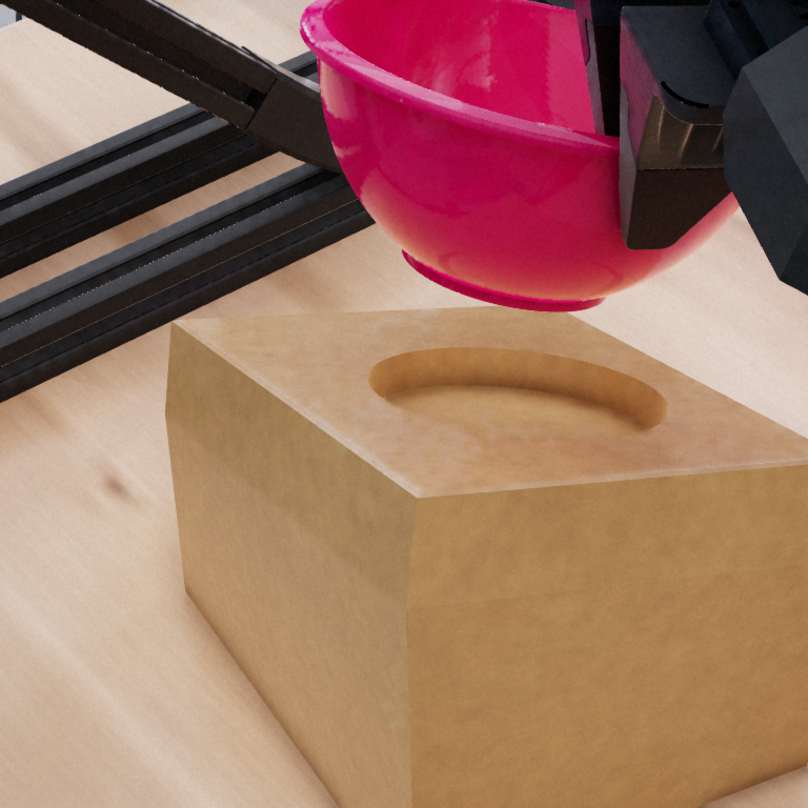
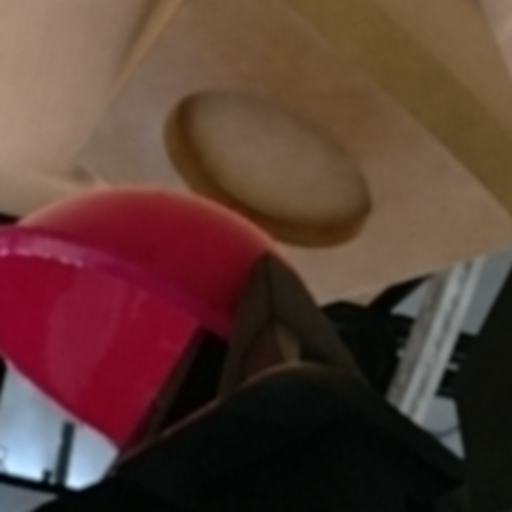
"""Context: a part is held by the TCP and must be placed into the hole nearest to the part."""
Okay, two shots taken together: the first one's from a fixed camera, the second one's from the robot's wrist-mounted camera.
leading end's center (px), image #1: (505, 269)
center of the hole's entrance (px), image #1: (518, 391)
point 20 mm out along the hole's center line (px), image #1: (527, 309)
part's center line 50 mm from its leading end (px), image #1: (552, 68)
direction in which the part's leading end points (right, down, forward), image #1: [-0.20, 0.90, 0.39]
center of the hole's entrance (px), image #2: (262, 176)
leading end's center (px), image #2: (213, 253)
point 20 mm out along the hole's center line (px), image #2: (234, 225)
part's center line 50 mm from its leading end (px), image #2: (135, 387)
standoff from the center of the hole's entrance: 27.1 mm
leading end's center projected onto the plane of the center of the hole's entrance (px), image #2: (250, 189)
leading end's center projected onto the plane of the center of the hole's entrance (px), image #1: (492, 378)

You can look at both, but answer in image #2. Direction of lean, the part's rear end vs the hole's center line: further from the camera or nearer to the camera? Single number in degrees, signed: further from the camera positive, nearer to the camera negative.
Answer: -8.5

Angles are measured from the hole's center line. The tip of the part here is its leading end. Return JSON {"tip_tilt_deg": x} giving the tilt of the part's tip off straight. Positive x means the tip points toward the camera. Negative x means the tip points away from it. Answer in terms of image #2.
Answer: {"tip_tilt_deg": -8.5}

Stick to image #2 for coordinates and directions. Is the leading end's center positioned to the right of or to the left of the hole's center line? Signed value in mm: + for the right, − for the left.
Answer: -1.3

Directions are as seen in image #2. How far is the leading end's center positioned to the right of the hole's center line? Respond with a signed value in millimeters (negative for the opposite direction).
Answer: -1.3

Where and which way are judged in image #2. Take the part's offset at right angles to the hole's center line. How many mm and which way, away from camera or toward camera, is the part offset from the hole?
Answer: 9.9 mm away from the camera.

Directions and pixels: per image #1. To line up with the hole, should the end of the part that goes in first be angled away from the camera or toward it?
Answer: toward

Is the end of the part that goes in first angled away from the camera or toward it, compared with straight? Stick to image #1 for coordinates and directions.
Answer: away

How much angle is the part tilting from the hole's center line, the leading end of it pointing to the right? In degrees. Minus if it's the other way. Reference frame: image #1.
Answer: -6.5

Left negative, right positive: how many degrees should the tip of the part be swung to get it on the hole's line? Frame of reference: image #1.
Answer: 6.5°
